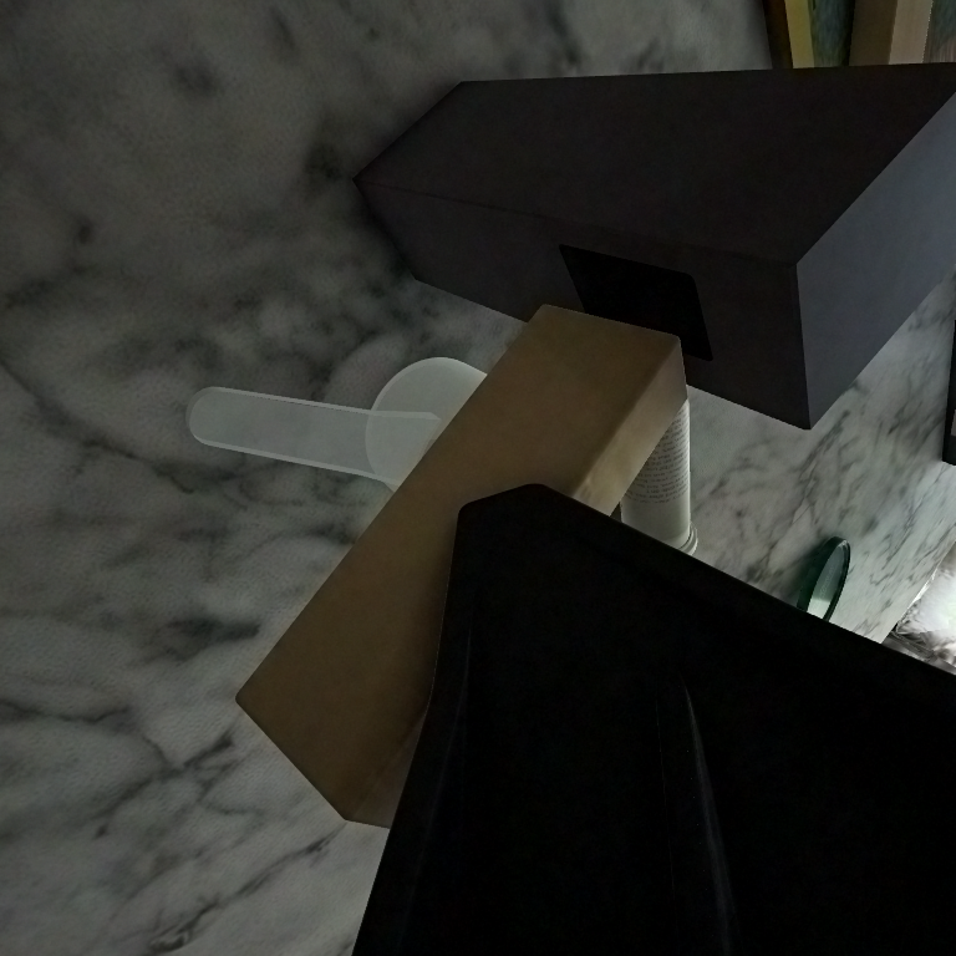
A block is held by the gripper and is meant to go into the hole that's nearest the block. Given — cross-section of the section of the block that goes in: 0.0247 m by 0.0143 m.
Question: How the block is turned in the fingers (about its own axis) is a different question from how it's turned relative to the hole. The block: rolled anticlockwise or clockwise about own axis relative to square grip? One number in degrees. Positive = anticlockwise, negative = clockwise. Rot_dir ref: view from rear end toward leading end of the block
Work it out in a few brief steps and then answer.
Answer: Across its leading end, its midline runs from (553, 331) to (686, 367)
Square in the fingers, that would run from (556, 339) to (684, 358)
So it's rolled about 9° clockwise
Final answer: -9
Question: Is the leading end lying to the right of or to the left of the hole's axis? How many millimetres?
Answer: right, 3.3 mm
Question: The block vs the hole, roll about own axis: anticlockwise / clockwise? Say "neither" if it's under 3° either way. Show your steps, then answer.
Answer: Across its leading end, its midline runs from (553, 331) to (686, 367)
Matched to the hole, that would run from (555, 337) to (685, 360)
So it's rolled about 6° clockwise
Final answer: clockwise
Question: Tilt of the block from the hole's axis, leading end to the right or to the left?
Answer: left
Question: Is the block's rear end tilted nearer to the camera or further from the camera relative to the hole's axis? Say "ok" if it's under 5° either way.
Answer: nearer
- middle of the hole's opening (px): (632, 301)
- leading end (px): (615, 348)
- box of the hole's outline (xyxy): [556, 243, 714, 363]
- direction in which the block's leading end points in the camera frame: [0.57, -0.77, 0.27]
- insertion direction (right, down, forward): [0.69, -0.71, 0.15]
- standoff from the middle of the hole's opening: 7.8 mm
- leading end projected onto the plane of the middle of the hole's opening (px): (646, 315)
